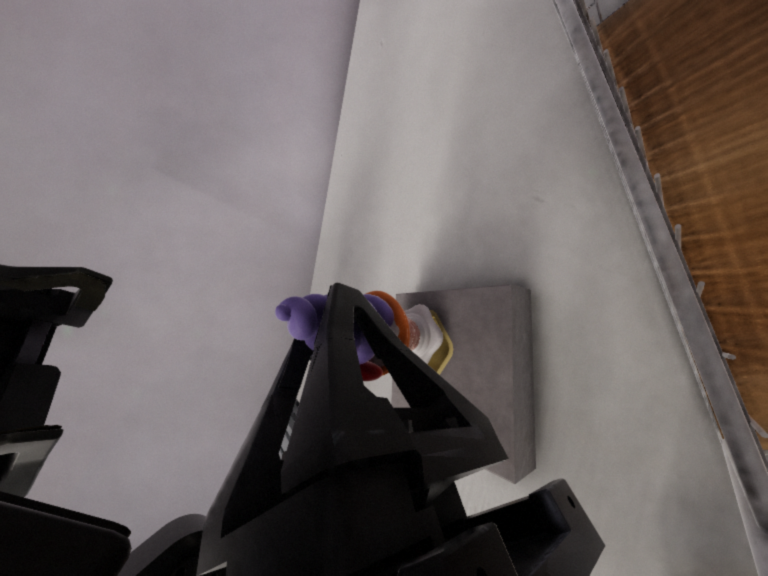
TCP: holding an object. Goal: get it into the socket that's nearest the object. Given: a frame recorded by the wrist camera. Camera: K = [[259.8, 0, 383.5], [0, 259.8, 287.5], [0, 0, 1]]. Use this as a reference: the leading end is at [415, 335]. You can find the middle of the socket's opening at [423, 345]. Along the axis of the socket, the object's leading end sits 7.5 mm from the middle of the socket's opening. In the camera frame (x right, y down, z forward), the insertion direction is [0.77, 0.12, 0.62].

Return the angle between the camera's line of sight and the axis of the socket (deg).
42°
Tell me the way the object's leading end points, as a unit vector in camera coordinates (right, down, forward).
[0.66, 0.15, 0.74]
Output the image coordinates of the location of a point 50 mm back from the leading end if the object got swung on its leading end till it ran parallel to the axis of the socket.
[355, 334]
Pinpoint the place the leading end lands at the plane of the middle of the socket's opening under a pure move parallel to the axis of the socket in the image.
[423, 335]
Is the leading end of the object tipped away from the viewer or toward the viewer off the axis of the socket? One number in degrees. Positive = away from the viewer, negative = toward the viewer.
10
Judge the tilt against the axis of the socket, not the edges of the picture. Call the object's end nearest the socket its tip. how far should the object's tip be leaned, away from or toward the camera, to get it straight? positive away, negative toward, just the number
-10°
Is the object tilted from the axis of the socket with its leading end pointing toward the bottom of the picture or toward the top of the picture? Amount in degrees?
0°
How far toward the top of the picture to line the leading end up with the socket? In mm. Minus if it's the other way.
-7
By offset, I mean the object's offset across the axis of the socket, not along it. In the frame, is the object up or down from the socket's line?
It's up from the line in the frame.
